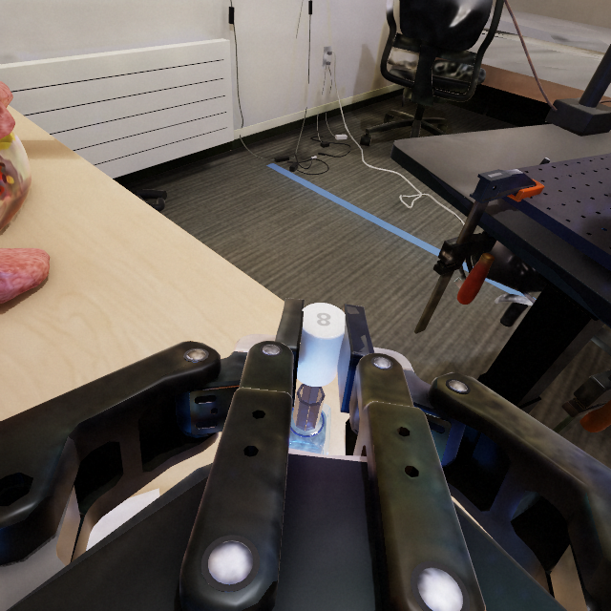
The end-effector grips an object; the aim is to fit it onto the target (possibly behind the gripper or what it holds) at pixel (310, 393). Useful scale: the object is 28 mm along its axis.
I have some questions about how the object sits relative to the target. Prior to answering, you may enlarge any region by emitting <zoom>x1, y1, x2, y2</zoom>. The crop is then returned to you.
<zoom>250, 300, 430, 480</zoom>
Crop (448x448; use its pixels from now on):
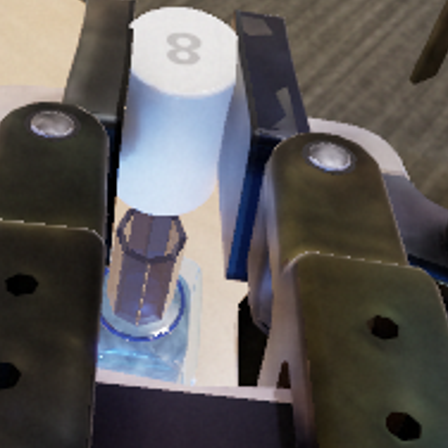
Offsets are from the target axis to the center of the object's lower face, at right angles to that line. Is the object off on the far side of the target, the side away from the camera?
No
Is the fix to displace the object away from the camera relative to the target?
Yes
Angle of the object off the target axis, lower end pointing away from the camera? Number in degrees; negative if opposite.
-1
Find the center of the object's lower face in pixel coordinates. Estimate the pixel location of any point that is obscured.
(161, 168)
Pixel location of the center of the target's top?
(151, 233)
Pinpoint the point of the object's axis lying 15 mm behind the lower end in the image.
(172, 107)
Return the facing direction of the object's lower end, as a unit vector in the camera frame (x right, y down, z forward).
[-0.10, 0.71, 0.70]
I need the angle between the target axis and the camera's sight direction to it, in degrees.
32
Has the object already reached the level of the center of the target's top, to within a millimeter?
No
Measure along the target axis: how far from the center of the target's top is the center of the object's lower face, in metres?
0.0334 m
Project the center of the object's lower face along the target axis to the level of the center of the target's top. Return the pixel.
(141, 276)
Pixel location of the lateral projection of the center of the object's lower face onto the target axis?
(171, 123)
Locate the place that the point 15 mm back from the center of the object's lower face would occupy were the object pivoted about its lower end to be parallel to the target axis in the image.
(172, 107)
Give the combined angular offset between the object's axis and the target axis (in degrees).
1
